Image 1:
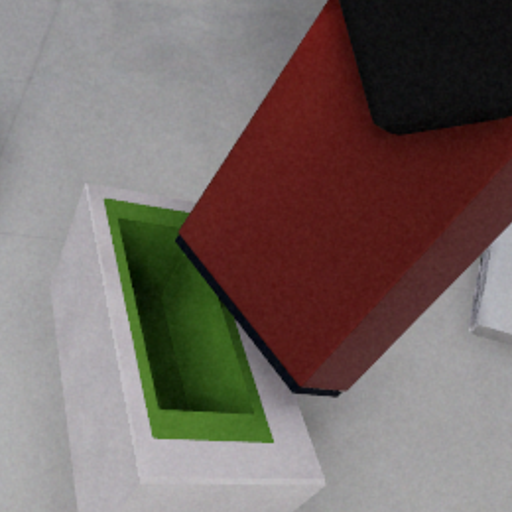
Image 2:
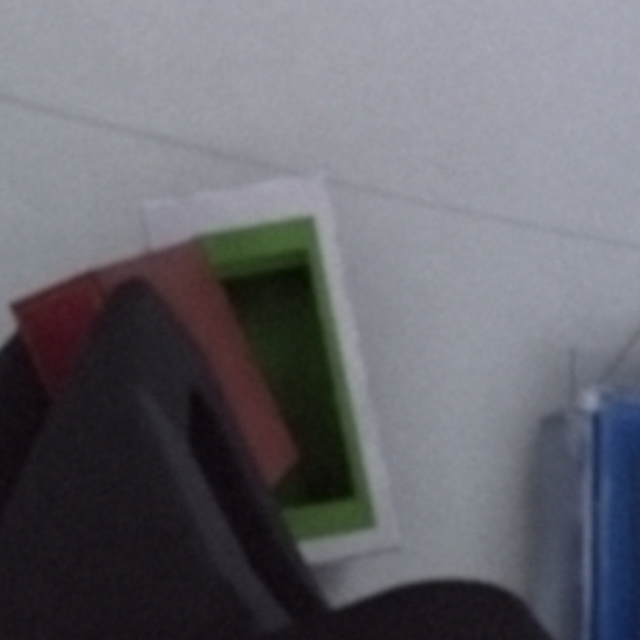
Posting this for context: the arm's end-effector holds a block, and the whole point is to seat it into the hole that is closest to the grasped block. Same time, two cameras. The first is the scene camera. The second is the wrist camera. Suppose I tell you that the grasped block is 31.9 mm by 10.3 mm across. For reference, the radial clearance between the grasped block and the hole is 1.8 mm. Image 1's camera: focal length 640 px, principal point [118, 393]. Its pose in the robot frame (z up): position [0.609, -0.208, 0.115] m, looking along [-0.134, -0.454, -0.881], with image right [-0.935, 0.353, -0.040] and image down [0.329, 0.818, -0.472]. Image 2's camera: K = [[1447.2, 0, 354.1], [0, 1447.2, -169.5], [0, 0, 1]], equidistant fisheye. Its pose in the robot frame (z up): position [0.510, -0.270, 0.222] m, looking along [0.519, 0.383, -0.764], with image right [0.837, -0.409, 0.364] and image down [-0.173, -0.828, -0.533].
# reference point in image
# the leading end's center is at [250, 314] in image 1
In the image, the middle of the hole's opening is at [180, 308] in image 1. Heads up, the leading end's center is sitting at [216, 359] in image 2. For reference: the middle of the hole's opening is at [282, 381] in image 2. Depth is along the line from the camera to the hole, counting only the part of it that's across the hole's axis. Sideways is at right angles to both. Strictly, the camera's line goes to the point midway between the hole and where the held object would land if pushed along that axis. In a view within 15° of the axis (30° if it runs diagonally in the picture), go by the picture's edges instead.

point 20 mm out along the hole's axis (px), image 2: [277, 371]
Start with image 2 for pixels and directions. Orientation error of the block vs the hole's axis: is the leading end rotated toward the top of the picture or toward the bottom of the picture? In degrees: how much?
up, 14°
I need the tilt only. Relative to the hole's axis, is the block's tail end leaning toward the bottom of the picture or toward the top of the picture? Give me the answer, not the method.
down
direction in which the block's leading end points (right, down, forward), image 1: [-0.49, 0.69, 0.54]
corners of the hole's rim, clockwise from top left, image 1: [117, 217], [197, 230], [254, 414], [158, 409]
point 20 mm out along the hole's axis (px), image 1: [245, 197]
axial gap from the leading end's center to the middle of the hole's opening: 5 mm
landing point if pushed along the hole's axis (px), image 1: [235, 335]
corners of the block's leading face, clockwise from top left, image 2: [133, 264], [201, 235], [301, 454], [231, 480]
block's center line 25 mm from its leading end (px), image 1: [377, 153]
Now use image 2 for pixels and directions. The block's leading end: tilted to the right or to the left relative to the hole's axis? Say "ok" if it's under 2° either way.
right
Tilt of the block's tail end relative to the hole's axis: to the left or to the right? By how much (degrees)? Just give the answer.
left, 11°
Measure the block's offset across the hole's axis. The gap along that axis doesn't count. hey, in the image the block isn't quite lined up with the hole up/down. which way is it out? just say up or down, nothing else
up
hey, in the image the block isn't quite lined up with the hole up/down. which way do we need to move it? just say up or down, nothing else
down
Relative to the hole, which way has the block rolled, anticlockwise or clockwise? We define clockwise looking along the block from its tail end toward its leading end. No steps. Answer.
anticlockwise
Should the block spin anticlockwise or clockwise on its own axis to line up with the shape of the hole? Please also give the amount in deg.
clockwise, 12°
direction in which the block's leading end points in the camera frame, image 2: [0.17, 0.19, 0.97]
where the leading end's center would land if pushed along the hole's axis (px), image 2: [218, 362]
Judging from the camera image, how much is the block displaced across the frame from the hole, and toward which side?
9 mm toward the left
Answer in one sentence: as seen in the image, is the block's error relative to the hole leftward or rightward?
Its error is leftward.
